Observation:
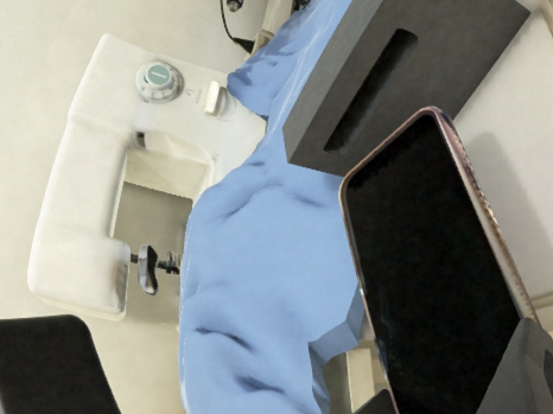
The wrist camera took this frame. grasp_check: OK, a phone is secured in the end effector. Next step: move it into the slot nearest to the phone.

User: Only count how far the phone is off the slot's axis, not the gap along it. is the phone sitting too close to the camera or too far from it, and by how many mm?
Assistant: too far from the camera, 23.8 mm

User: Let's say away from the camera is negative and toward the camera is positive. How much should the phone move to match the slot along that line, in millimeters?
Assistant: +23.8 mm

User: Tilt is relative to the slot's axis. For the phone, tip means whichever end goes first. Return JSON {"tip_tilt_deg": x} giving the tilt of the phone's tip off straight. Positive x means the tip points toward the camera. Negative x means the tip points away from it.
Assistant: {"tip_tilt_deg": 4}

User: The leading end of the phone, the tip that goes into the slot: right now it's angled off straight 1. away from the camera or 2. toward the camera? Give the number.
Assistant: 2

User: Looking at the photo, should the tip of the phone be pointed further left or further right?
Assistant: It should be pointed further left.

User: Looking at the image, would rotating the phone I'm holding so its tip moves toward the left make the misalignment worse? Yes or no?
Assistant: No

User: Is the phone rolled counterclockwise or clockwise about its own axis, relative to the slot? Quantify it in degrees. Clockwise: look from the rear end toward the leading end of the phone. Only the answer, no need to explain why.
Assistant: Clockwise, 10 degrees

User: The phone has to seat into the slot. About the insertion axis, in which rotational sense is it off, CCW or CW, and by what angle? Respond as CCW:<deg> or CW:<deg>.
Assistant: CW:10
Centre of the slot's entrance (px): [368, 96]
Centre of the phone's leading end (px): [385, 145]
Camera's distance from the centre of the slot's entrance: 22.0 cm
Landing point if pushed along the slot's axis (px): [378, 128]
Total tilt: 7 degrees
